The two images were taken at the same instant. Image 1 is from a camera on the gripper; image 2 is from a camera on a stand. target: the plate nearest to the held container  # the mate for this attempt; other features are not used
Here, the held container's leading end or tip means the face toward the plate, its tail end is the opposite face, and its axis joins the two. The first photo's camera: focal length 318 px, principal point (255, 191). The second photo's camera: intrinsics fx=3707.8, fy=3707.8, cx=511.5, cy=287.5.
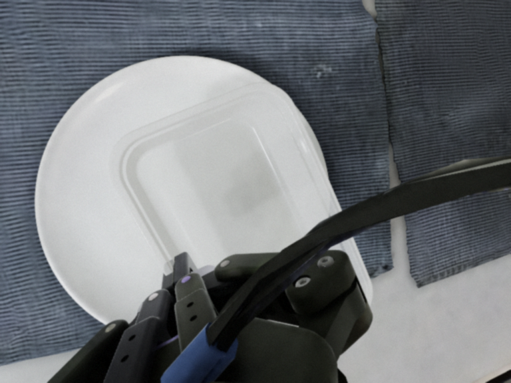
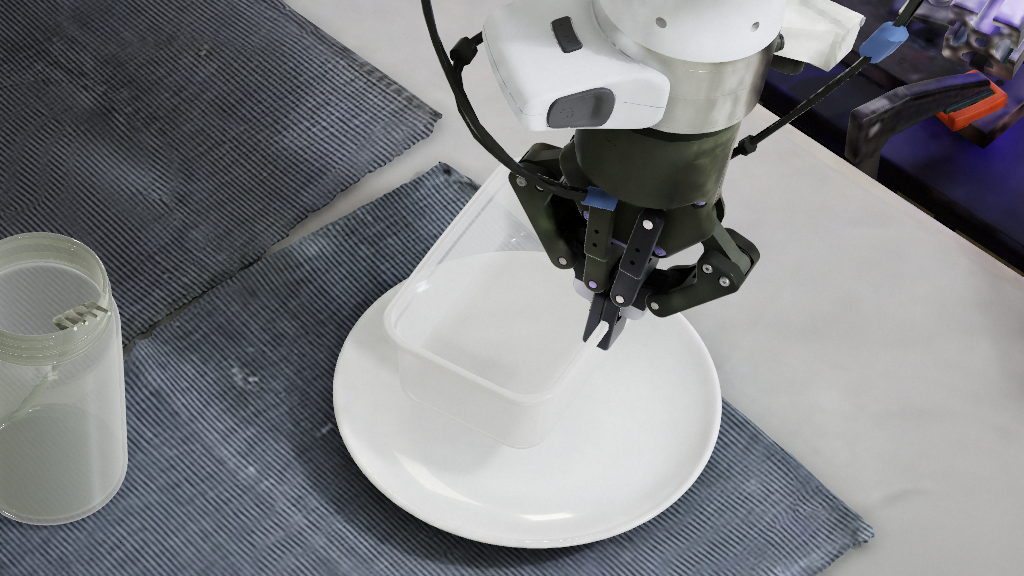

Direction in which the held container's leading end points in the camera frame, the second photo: [-0.06, 0.70, 0.71]
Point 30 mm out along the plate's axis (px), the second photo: (531, 355)
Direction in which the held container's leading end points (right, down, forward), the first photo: [-0.30, -0.09, 0.95]
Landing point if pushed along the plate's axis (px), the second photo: (522, 353)
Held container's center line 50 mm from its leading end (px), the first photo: (259, 241)
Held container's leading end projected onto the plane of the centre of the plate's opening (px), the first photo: (233, 221)
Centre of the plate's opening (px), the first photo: (199, 203)
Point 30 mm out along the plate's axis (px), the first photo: (204, 209)
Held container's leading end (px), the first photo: (236, 223)
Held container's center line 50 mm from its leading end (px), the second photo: (529, 274)
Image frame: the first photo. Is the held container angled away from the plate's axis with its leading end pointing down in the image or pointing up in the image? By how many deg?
Up, 1 degree
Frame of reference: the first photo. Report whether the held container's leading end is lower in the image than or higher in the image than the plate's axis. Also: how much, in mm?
Lower, 13.8 mm
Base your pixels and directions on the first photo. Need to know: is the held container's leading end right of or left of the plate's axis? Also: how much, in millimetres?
Right, 24.0 mm
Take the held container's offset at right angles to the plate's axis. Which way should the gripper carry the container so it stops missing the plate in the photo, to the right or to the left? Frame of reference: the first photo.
It should carry it to the left.
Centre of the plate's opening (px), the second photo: (527, 394)
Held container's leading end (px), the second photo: (523, 343)
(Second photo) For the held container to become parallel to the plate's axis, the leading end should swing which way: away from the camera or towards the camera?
Away
